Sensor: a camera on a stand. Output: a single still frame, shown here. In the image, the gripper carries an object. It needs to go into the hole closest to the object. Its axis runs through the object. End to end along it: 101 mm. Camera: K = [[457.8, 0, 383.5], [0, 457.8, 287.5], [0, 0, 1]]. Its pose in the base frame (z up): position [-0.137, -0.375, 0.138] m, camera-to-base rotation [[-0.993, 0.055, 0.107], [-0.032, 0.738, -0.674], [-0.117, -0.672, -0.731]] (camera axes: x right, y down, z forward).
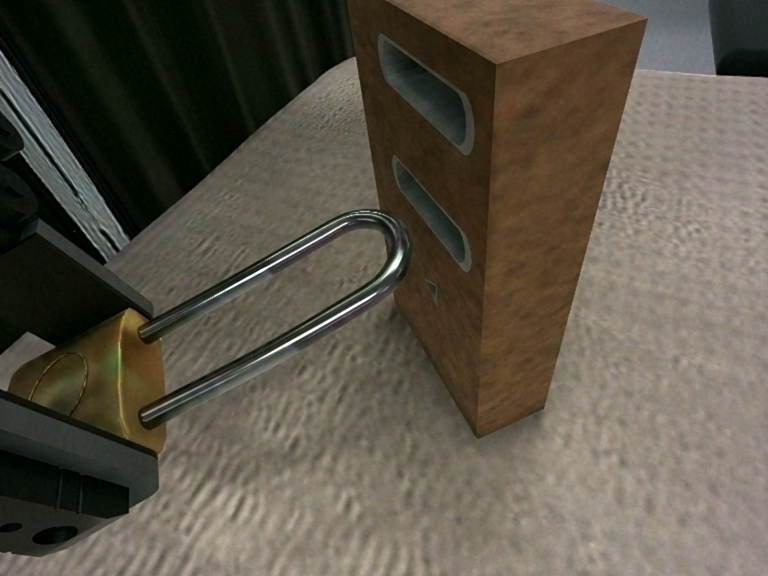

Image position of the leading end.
(407,227)
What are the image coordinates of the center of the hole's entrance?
(427,208)
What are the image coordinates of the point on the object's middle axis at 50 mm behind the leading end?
(218,331)
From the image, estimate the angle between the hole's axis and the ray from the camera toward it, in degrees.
71°
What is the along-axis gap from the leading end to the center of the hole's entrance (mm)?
6.0 mm
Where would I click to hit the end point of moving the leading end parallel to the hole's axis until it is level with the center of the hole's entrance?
(430,218)
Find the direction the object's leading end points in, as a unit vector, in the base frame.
[-0.90, -0.38, 0.23]
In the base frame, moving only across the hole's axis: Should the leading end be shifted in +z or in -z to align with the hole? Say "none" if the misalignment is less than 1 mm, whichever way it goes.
+z
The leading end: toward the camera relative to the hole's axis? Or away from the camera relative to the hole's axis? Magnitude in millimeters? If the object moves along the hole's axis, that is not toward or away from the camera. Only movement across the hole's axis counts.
0.0 mm
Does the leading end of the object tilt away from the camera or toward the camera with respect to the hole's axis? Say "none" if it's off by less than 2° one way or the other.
toward
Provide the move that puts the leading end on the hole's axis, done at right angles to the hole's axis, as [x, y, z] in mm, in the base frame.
[0.6, -1.4, 1.8]
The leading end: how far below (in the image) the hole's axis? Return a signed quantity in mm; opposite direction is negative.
2.4
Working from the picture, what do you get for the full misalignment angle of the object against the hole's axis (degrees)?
13°
